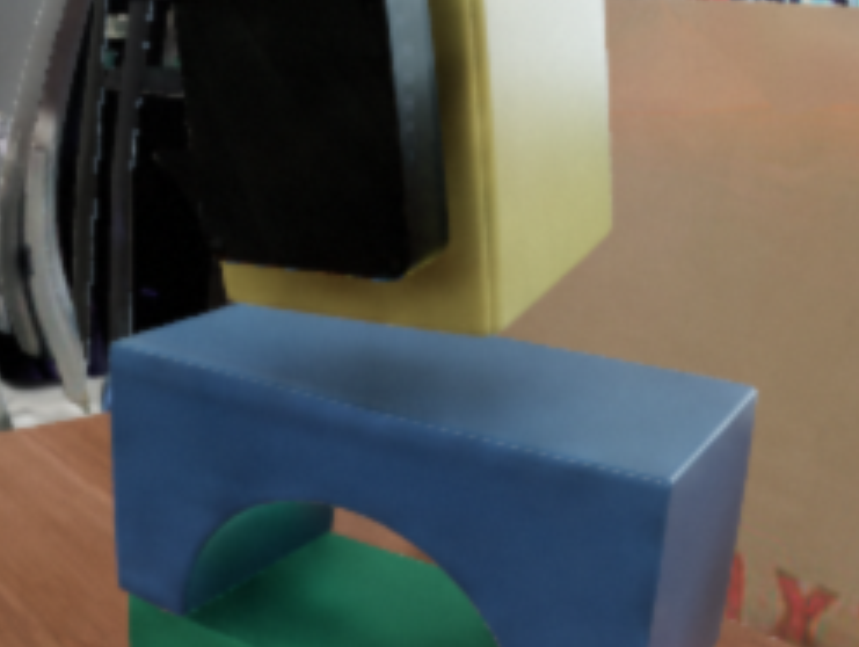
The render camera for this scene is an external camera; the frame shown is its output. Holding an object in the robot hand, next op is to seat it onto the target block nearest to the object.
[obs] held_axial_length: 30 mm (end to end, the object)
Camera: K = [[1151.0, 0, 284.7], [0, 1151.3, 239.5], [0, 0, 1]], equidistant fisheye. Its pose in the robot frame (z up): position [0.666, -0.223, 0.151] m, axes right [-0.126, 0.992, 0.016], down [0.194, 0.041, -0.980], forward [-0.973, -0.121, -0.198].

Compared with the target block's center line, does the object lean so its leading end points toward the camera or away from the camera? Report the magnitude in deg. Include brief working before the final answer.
If it were straight, the object would be seen about 77° from end-on
It's seen about 70° from end-on
Its back end leans 77 - 70 = 7° toward the camera, so its leading end points away from the camera
Final answer: away, 7°

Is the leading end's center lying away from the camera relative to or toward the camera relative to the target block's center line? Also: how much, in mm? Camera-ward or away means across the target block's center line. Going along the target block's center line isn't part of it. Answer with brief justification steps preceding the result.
Leading end at (426, 267), target block at (426, 364)
Gap along the axis ≈ 9.6 mm
Pushed straight on, it lands at (422, 363)
Its miss has a component of 1.4 px away from the camera
Scale that way ≈ 3.03 px/mm
Offset = 1.4 / 3.03 = 0.5 mm
Final answer: away, 0.5 mm

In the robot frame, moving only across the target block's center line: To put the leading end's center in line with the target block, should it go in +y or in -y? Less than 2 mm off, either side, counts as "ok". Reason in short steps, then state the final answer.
Move right ≈ 0.5 mm, along [0.00, 1.00, 0.00]
Move away from the camera ≈ -0.5 mm, along [-1.00, 0.00, 0.00]
y: 0.5 × 1.0 + -0.5 × 0.0 = 0.5 mm
Final answer: ok

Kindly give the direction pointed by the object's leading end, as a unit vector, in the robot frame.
[-0.13, 0.11, -0.98]

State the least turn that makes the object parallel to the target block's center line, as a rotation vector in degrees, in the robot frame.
[-7, -8, 0]

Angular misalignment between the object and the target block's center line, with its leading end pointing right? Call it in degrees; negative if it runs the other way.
+7

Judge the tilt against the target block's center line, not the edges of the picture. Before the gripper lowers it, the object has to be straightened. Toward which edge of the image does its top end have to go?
Right

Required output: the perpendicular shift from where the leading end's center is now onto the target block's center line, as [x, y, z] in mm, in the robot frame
[0.5, 0.5, 0.0]

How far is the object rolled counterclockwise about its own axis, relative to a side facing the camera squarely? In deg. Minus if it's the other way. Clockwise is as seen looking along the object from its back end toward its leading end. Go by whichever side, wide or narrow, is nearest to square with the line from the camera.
-30

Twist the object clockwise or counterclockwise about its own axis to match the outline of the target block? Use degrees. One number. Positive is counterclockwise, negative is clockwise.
-1
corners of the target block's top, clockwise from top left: (102, 341), (273, 290), (760, 382), (670, 481)
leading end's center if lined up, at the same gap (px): (431, 268)
